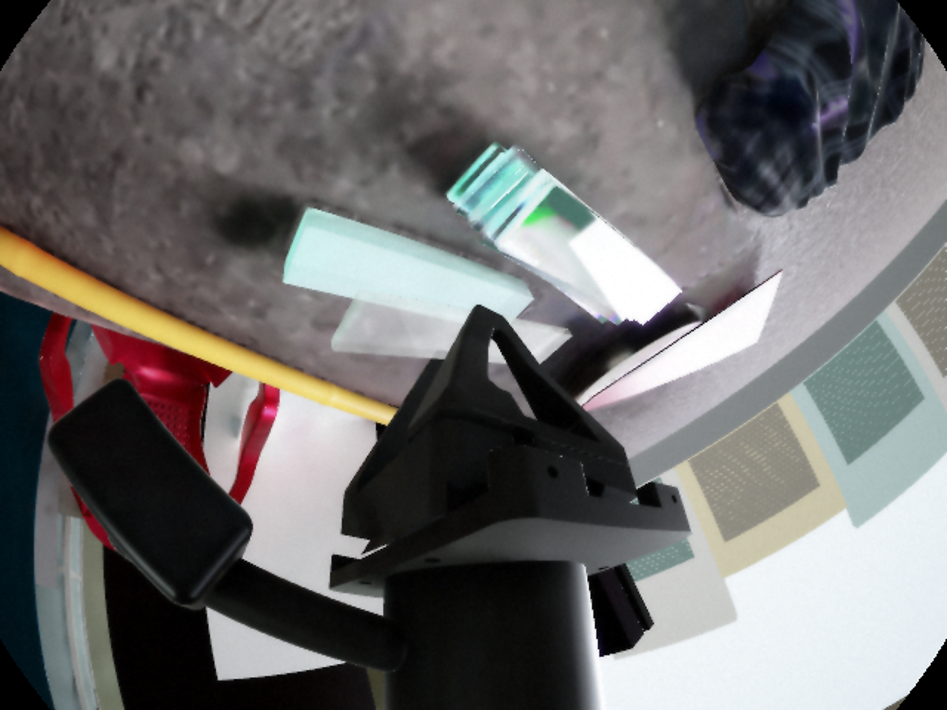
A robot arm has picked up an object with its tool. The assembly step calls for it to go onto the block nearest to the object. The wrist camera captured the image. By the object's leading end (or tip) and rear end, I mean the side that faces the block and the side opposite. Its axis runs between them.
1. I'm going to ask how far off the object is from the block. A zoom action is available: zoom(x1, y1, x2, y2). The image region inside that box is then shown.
zoom(150, 100, 710, 660)
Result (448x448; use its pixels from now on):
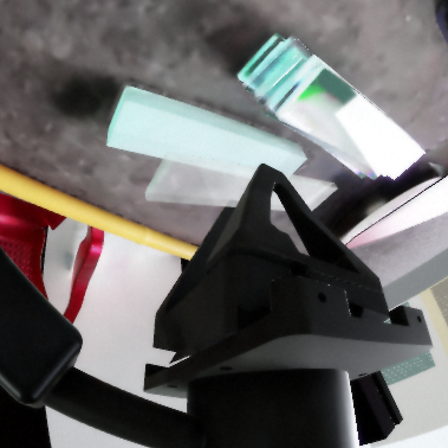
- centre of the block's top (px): (218, 151)
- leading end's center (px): (256, 186)
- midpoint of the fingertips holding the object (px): (254, 187)
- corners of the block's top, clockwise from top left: (123, 99), (308, 158), (280, 187), (105, 146)
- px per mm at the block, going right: 1.8
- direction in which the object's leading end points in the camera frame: [-0.36, -0.81, 0.47]
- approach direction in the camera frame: [-0.29, -0.79, 0.54]
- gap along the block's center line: 24 mm
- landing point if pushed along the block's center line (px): (245, 155)
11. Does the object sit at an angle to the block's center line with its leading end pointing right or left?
left
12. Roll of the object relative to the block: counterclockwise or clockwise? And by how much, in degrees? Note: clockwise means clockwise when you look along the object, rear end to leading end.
0°
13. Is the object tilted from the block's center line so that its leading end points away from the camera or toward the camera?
toward
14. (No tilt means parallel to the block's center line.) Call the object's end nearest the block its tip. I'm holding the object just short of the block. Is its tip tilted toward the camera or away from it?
Toward the camera.
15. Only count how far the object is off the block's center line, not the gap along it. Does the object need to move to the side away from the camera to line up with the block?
No
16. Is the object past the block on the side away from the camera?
Yes
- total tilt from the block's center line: 6°
